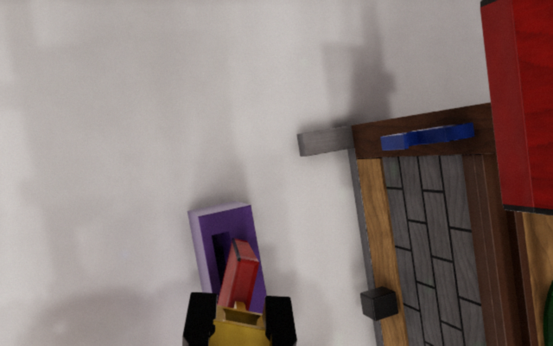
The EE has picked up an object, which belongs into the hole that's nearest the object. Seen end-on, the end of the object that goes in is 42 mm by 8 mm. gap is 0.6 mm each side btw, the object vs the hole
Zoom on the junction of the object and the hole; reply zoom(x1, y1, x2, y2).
zoom(190, 86, 450, 346)
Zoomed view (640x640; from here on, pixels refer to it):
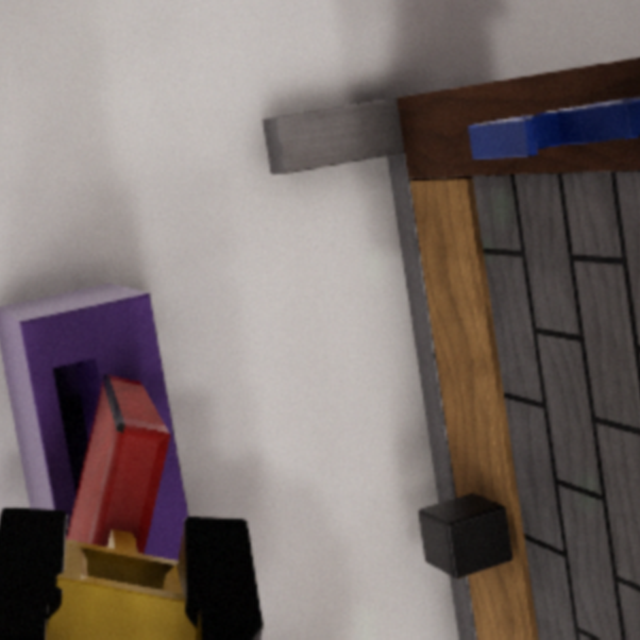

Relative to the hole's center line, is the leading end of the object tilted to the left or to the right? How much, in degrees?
13° right

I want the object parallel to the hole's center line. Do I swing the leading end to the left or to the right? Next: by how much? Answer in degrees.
13° left

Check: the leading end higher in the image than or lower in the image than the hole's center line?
Lower

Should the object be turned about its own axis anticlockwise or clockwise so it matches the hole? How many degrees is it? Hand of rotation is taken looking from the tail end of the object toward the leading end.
24° anticlockwise

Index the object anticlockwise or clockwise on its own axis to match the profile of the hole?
Anticlockwise

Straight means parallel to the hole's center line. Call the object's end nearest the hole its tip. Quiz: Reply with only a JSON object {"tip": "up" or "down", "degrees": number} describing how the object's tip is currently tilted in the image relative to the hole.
{"tip": "down", "degrees": 2}

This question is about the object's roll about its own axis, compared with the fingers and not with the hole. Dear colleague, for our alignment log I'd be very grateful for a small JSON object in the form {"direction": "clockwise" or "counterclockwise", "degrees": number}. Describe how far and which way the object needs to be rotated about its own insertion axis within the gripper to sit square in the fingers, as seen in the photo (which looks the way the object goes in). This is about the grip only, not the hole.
{"direction": "counterclockwise", "degrees": 8}

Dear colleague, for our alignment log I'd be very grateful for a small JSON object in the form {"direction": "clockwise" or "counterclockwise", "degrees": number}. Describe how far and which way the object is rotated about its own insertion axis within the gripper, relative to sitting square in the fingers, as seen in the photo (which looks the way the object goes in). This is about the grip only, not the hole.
{"direction": "clockwise", "degrees": 8}
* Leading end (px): (99, 478)
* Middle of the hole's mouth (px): (92, 464)
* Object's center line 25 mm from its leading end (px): (103, 505)
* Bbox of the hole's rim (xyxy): [52, 358, 131, 570]
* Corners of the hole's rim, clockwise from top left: (52, 368), (95, 358), (131, 558), (89, 570)
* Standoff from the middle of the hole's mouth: 0.3 cm
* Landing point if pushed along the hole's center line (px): (95, 474)
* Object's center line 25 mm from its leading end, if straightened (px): (135, 509)
